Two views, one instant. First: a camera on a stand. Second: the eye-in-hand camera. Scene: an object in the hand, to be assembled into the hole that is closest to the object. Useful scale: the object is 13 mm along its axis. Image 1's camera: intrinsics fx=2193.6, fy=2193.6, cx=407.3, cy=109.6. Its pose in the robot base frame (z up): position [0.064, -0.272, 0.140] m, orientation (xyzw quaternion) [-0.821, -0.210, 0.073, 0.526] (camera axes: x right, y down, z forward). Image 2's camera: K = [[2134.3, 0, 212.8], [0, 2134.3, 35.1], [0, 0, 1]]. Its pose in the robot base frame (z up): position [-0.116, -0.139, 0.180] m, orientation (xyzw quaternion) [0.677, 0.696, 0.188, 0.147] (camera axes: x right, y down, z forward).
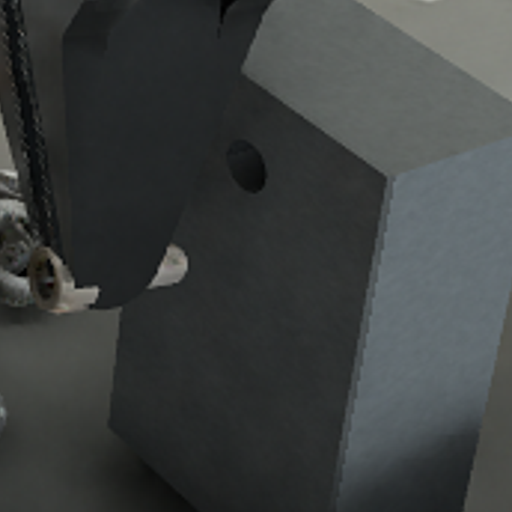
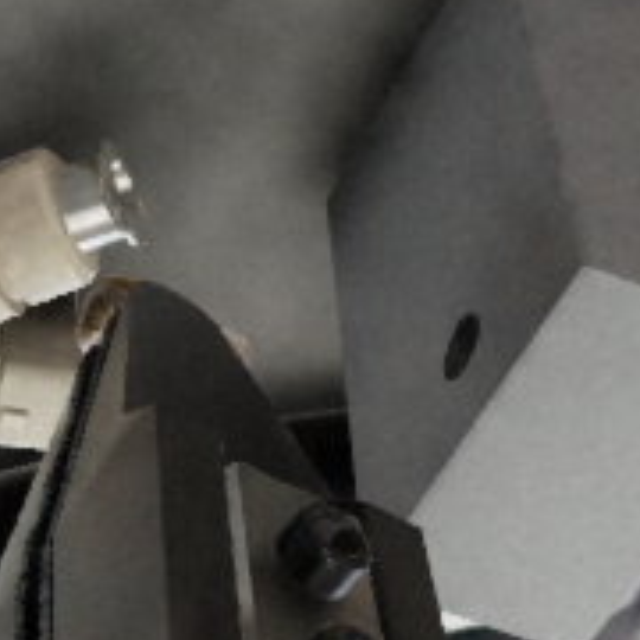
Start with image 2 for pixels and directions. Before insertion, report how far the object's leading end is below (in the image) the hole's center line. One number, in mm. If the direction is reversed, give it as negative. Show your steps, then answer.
Leading end at x=241, y=364, hole at x=461, y=345
Gap along the axis ≈ 14.8 mm
Pushed straight in, it lands at x=407, y=421
Its miss has a component of 89.2 px toward the bottom of the picture
Scale that way ≈ 12.65 px/mm
Offset = 89.2 / 12.65 = 7.1 mm
Answer: +7.1
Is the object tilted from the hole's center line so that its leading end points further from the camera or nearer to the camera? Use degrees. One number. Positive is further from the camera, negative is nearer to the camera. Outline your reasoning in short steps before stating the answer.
If it were straight, the object would be seen about 73° from end-on
It's seen about 62° from end-on
Its tail end leans 73 - 62 = 11° nearer to the camera, so its leading end points further from the camera
Answer: +11
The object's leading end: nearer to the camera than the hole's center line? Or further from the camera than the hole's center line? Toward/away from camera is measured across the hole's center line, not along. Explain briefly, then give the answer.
Image 2: leading end at x=241, y=364, hole at x=461, y=345
Image 1: leading end at x=178, y=262, hole at x=246, y=166
Let g be the gap along the axis, d the offset away from image 2's camera, and s the offset downward in image 2
s ≈ 7.1 mm
In image 2 it looks 15.8 mm out along the axis: 0.92 g + 0.38 d - 0.01 s = 15.8
In image 1 it looks 6.2 mm across the axis (down is positive): 1.0 d + 0.06 s = 6.2
Solving: g = 14.9 mm, d = 5.8 mm
Answer: further
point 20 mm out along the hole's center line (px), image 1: x=69, y=222
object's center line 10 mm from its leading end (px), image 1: x=79, y=273
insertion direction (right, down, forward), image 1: [0.73, -0.23, 0.64]
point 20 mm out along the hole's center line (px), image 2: x=230, y=263
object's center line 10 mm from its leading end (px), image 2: x=133, y=326
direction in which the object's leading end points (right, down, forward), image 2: [0.84, 0.36, 0.40]
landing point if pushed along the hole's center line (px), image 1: x=307, y=218
